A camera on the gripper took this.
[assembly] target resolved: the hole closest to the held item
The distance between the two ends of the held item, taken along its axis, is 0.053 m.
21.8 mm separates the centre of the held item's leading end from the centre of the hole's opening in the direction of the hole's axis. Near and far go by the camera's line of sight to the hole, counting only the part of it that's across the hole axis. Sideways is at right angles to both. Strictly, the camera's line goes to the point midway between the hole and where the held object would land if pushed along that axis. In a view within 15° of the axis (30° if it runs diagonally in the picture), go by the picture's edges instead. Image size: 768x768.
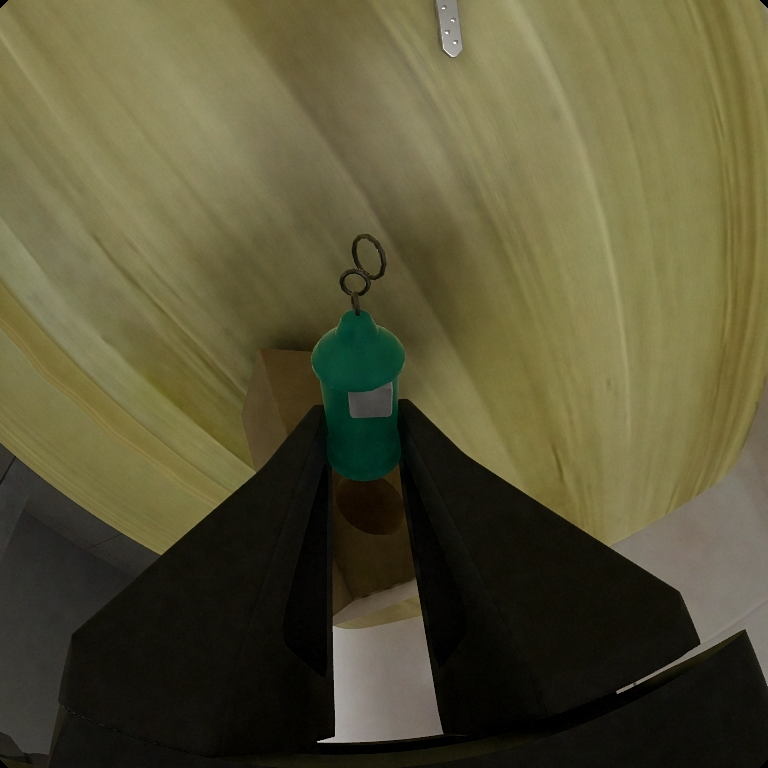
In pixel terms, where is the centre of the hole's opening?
(372, 503)
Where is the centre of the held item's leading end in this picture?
(364, 449)
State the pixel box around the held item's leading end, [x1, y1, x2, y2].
[326, 420, 401, 482]
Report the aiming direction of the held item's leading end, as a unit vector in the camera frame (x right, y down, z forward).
[0.00, 0.72, 0.70]
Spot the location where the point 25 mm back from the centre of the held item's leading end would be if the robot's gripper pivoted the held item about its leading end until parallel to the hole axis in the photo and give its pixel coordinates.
(410, 375)
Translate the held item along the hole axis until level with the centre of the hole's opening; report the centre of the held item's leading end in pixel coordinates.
(335, 495)
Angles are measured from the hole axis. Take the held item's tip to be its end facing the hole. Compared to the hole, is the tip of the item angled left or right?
Right.
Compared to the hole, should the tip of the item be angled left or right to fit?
Left.
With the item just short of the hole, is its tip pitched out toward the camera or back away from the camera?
Back away from the camera
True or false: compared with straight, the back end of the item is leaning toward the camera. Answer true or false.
true
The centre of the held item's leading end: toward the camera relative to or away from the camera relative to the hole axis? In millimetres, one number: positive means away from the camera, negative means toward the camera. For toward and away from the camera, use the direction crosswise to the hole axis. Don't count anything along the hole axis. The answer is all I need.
-5.7
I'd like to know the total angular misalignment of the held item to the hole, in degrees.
26
